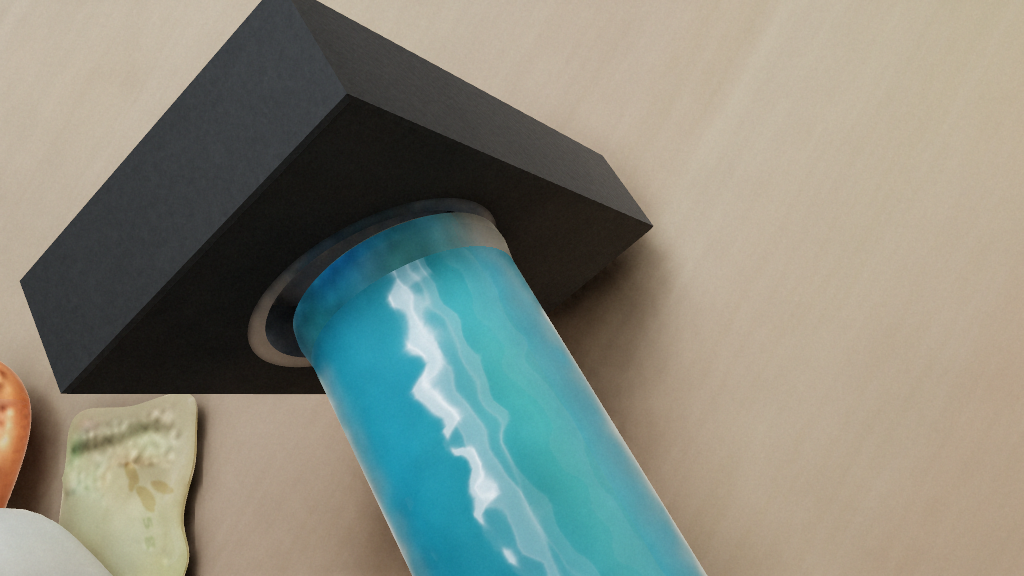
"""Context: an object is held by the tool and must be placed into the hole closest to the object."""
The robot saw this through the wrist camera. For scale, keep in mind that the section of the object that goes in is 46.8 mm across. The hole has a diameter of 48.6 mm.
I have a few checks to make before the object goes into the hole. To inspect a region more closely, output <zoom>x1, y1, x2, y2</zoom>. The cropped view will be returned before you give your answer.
<zoom>140, 66, 650, 576</zoom>
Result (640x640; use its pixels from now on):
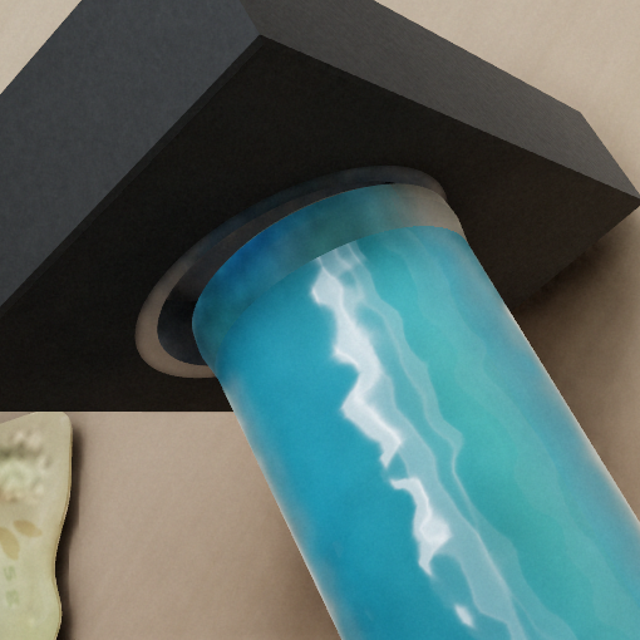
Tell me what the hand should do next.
Shift the object 4.0 mm left. Then push it straight in.
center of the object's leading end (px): (323, 270)
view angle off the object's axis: 62°
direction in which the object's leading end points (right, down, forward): [-0.48, -0.78, 0.40]
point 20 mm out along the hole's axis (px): (354, 379)
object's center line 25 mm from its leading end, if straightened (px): (394, 396)
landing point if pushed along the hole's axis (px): (321, 267)
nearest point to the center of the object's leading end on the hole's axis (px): (301, 282)
